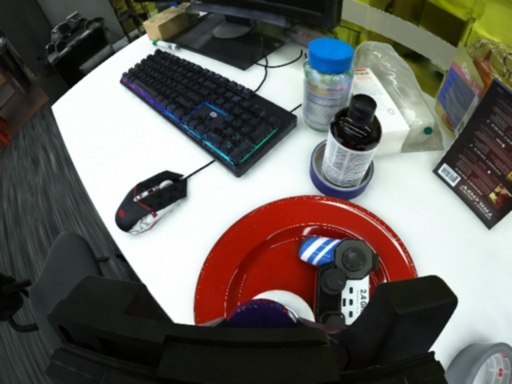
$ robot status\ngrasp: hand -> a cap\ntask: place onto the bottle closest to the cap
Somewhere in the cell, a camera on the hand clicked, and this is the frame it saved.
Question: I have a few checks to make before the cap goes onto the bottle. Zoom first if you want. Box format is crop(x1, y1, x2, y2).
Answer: crop(200, 254, 330, 384)
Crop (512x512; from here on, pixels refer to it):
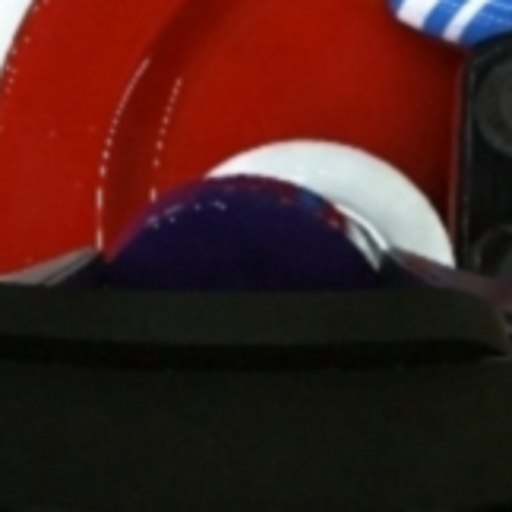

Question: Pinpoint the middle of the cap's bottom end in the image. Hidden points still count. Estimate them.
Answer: (240, 303)

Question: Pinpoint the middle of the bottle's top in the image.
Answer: (298, 295)

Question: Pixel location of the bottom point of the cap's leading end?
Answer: (240, 421)

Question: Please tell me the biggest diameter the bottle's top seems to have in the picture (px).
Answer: 218 px

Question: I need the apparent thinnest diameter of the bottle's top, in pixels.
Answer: 206 px

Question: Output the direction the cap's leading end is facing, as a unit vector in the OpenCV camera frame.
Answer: [0.02, 0.18, 0.98]

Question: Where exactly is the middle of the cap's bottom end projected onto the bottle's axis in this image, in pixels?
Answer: (295, 300)

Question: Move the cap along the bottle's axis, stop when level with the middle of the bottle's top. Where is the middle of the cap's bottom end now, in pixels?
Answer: (246, 298)
